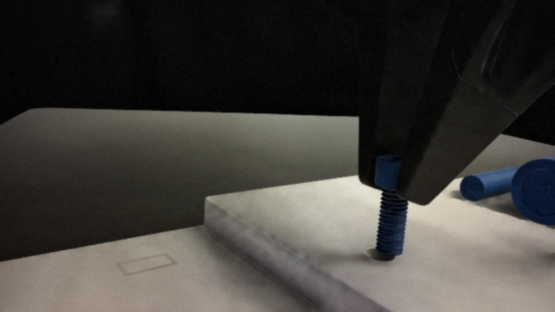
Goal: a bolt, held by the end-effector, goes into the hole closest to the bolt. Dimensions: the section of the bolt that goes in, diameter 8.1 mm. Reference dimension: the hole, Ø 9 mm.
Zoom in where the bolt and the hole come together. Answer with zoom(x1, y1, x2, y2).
zoom(300, 130, 440, 270)
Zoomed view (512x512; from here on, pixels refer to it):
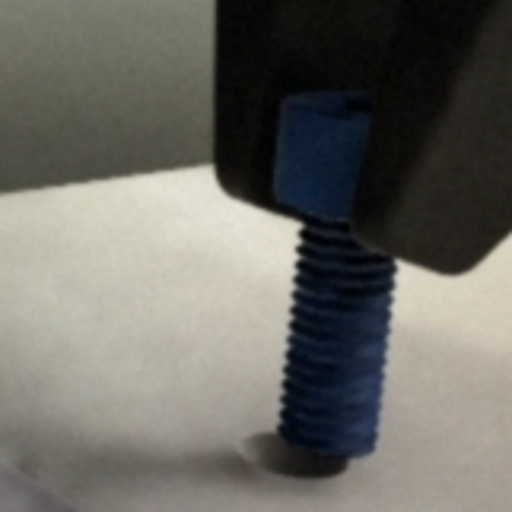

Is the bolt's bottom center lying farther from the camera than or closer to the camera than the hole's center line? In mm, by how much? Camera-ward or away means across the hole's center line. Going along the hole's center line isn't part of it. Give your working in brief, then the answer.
Bottom at (326, 440), hole at (292, 453)
Gap along the axis ≈ 2.9 mm
Pushed straight in, it lands at (322, 472)
Its miss has a component of 13.5 px closer to the camera
Scale that way ≈ 4.75 px/mm
Offset = 13.5 / 4.75 = 2.8 mm
Final answer: Closer, 2.8 mm

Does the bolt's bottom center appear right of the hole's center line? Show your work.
Bottom at (326, 440), hole at (292, 453)
Gap along the axis ≈ 2.9 mm
Pushed straight in, it lands at (322, 472)
Its miss has a component of 31.4 px right
Scale that way ≈ 12.29 px/mm
Offset = 31.4 / 12.29 = 2.6 mm
Final answer: Yes

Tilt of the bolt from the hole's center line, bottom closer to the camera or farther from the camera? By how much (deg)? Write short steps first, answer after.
Bottom at (326, 440)
20 mm back along its center line: (352, 208)
If it were straight, that would be at (356, 210)
The difference has a component of 0.8 px farther from the camera
At about 3.12 px/mm, that's 0.8 / 3.12 = 0.3 mm
Its back end leans asin(0.3 / 20) = 1° that way, so its bottom points closer to the camera
Final answer: Closer, 1°
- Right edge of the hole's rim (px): (347, 463)
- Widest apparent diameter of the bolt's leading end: 101 px
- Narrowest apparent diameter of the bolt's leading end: 37 px
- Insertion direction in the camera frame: [-0.07, 0.98, 0.21]
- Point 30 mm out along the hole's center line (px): (335, 113)
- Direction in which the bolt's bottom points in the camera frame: [-0.05, 0.98, 0.19]
